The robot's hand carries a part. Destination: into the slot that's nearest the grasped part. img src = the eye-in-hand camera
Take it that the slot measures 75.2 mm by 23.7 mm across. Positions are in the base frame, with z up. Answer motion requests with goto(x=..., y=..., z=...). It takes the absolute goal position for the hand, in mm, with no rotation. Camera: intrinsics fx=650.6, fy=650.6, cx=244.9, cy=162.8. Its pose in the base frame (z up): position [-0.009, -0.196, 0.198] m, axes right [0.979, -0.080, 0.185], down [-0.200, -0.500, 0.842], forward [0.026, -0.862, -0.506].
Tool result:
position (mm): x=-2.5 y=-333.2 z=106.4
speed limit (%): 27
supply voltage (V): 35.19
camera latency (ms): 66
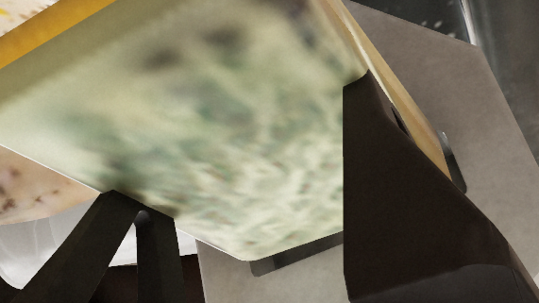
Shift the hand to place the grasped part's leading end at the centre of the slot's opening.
goto(x=-0.4, y=-337.8, z=105.8)

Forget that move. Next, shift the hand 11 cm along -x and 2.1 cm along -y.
goto(x=-112.5, y=-354.2, z=106.4)

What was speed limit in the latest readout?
27%
